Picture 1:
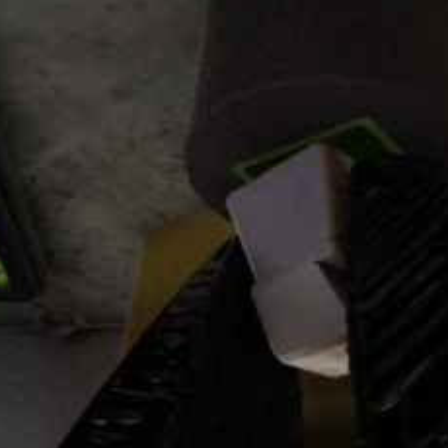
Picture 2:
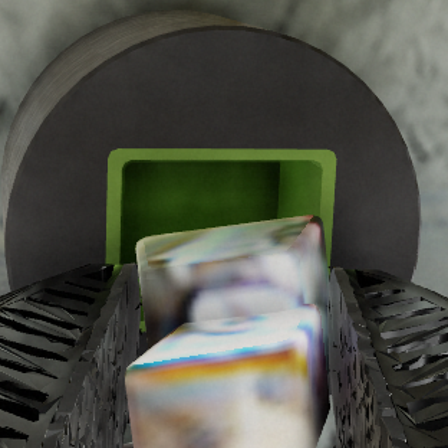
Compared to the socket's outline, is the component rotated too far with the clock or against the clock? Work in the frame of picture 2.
against
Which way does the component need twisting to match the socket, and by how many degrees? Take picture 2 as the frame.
Clockwise, 8°
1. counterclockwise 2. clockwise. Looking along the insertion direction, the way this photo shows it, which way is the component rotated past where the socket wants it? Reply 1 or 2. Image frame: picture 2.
1
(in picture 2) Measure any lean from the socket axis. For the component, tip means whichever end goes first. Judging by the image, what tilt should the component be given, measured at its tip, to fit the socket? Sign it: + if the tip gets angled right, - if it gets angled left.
-5°
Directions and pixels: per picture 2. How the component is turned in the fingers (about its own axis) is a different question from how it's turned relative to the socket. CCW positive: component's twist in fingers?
+7°
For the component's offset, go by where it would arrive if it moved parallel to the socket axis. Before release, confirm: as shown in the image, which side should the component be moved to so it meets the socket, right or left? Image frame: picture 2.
Left
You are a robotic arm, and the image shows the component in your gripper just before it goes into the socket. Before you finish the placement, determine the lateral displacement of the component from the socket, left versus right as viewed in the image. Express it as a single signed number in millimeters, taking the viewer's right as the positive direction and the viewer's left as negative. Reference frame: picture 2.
+0.9 mm
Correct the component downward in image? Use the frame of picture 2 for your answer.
No
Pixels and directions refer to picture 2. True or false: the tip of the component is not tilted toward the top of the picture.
True
